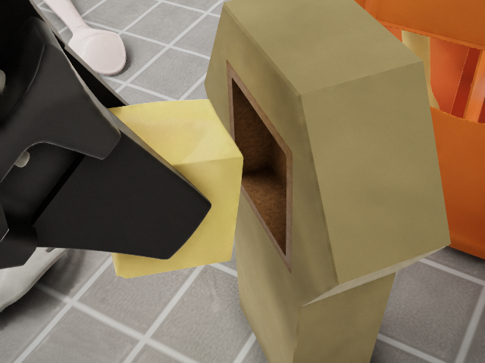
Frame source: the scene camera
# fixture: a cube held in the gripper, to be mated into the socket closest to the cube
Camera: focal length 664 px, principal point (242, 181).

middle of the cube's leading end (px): (222, 177)
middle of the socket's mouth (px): (258, 166)
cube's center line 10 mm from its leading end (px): (190, 180)
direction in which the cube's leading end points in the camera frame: [0.95, -0.11, 0.30]
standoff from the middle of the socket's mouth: 11.5 mm
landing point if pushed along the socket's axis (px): (258, 166)

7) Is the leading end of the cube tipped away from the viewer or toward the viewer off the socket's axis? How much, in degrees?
away, 2°

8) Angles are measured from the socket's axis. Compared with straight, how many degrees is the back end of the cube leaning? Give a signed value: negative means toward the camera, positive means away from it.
-2°

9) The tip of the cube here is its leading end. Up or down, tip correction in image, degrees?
Up 10°

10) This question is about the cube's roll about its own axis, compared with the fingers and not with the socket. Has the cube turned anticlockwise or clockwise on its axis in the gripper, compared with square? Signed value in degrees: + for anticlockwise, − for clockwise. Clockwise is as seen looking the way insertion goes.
0

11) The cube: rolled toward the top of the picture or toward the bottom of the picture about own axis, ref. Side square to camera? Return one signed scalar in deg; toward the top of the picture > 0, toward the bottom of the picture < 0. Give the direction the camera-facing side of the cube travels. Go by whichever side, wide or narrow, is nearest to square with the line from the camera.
-34

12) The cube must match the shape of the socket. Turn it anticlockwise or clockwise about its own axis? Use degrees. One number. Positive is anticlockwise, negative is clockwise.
-7
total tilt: 10°
